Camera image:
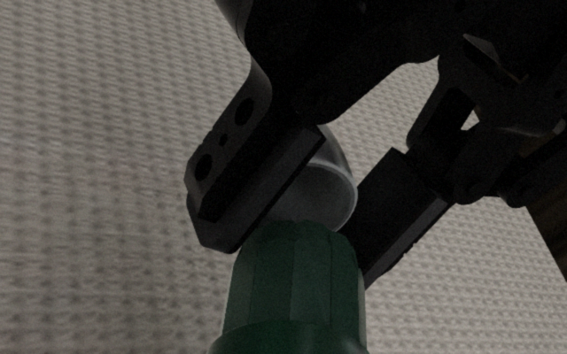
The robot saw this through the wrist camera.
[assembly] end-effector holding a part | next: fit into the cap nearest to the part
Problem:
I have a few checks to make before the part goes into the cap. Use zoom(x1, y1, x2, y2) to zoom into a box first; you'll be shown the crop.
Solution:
zoom(140, 64, 430, 354)
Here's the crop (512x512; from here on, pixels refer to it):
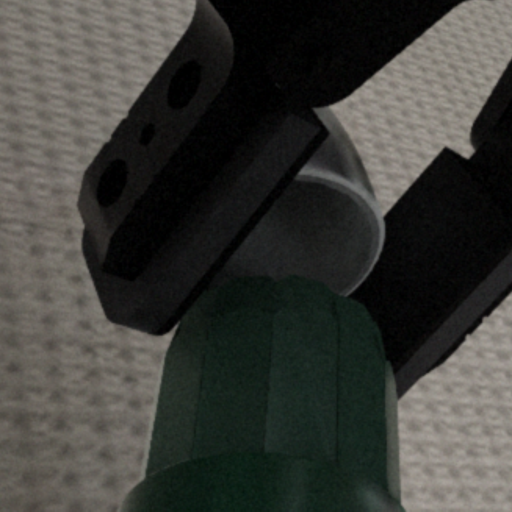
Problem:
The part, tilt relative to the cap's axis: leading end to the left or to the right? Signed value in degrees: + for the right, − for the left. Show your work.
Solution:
Leading end at (278, 343)
20 mm back along its center line: (270, 461)
If it were straight, that would be at (311, 467)
The difference has a component of 37.3 px to the left
At about 7.65 px/mm, that's 37.3 / 7.65 = 4.9 mm
Its tail end leans asin(4.9 / 20) = 14° that way, so its leading end points to the right
Answer: +14
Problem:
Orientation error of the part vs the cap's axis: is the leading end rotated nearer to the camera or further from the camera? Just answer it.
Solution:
further
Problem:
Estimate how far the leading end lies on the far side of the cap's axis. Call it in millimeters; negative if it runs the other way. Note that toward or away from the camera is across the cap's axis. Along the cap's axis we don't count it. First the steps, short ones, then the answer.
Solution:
Leading end at (278, 343), cap at (260, 259)
Gap along the axis ≈ 13.1 mm
Pushed straight in, it lands at (260, 273)
Its miss has a component of 13.5 px further from the camera
Scale that way ≈ 4.06 px/mm
Offset = 13.5 / 4.06 = 3.3 mm
Answer: +3.3
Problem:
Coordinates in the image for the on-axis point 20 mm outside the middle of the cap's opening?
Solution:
(289, 370)
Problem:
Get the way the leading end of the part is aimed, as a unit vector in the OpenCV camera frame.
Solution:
[0.07, -0.67, 0.74]
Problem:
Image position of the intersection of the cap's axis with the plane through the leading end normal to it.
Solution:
(279, 330)
